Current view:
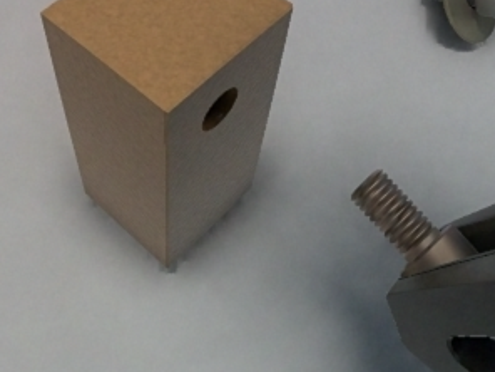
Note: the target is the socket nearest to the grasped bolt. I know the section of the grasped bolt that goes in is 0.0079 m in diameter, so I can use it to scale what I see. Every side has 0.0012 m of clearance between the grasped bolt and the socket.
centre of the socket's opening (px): (220, 109)
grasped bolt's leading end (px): (364, 182)
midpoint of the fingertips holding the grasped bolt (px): (425, 283)
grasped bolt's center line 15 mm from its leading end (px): (421, 244)
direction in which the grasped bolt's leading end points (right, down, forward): [-0.64, -0.72, 0.27]

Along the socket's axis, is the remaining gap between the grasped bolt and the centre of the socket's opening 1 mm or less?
no
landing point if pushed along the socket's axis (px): (238, 83)
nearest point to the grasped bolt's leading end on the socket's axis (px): (343, 209)

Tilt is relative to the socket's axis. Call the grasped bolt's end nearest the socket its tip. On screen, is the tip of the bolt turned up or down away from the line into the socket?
up

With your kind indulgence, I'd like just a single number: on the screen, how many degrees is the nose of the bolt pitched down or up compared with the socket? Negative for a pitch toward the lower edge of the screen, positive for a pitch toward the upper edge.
+7°

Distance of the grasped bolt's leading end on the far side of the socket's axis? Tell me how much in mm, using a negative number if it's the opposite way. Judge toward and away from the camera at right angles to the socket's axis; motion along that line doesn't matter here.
-1
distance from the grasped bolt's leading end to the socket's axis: 6 mm
